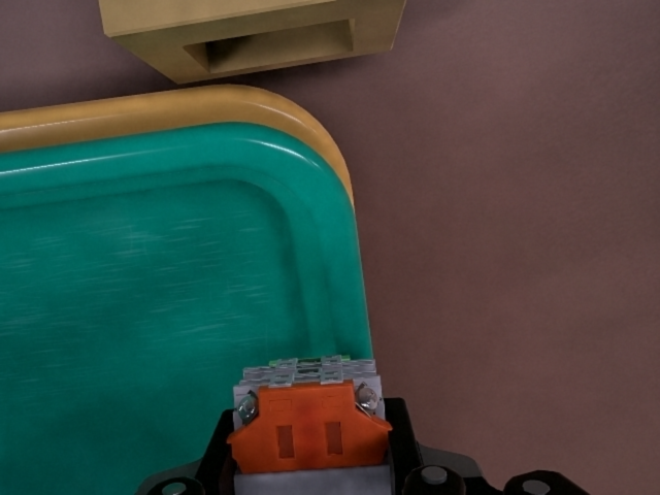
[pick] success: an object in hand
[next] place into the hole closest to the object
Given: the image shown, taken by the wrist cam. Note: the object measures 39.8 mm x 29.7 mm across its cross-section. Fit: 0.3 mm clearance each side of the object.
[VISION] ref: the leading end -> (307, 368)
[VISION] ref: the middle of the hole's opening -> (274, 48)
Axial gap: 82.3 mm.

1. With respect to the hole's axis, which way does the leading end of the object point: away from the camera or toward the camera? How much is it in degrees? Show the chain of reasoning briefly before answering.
If it were straight, the object would be seen about 105° from end-on
It's seen about 105° from end-on
Its back end leans 105 - 105 = 0°
So: 0°
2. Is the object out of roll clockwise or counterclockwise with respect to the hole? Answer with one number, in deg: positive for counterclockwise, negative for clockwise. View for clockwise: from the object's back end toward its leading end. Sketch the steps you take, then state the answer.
Across its leading end, its midline runs from (238, 373) to (377, 363)
Matched to the hole, that would run from (238, 372) to (377, 363)
So it's rolled about 2° clockwise
So: -2
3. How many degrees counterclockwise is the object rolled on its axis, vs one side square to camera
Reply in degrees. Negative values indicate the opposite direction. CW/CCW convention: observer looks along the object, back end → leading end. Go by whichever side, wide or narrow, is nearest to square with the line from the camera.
+3
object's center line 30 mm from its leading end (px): (316, 479)
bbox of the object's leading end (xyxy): [234, 352, 379, 386]
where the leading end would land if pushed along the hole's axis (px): (258, 49)
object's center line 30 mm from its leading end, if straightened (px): (324, 477)
